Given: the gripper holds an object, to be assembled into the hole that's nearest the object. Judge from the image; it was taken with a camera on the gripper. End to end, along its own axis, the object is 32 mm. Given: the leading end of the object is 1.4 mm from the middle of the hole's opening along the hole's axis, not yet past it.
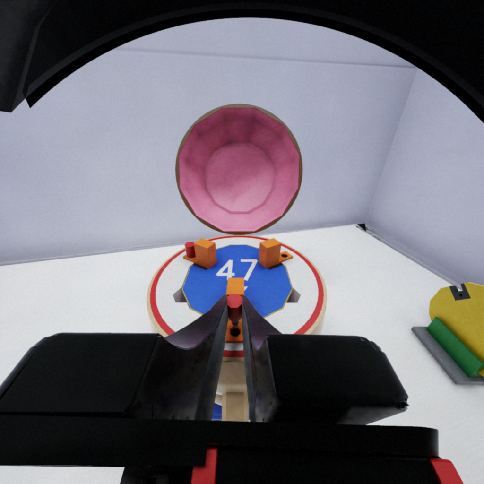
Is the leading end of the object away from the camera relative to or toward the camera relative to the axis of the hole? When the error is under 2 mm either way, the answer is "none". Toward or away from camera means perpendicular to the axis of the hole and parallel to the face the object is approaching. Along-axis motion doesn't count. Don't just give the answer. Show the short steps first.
Leading end at (235, 325), hole at (235, 331)
Gap along the axis ≈ 1.4 mm
Pushed straight in, it lands at (235, 326)
Its miss has a component of 5.0 px away from the camera
Scale that way ≈ 1.12 px/mm
Offset = 5.0 / 1.12 = 4.5 mm
Answer: Away
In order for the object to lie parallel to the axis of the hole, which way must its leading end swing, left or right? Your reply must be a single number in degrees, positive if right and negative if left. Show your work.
Leading end at (235, 325)
30 mm back along its center line: (234, 301)
If it were straight, that would be at (234, 298)
The difference has a component of 0.2 px left
At about 1.39 px/mm, that's 0.2 / 1.39 = 0.1 mm
Its top leans asin(0.1 / 30) = 0° that way
Answer: 0
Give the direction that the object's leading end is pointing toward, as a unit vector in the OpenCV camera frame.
[0.00, 0.81, 0.59]
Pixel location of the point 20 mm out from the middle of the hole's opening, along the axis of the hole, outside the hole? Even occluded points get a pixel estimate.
(234, 314)
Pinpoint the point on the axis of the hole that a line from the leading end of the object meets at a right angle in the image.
(235, 330)
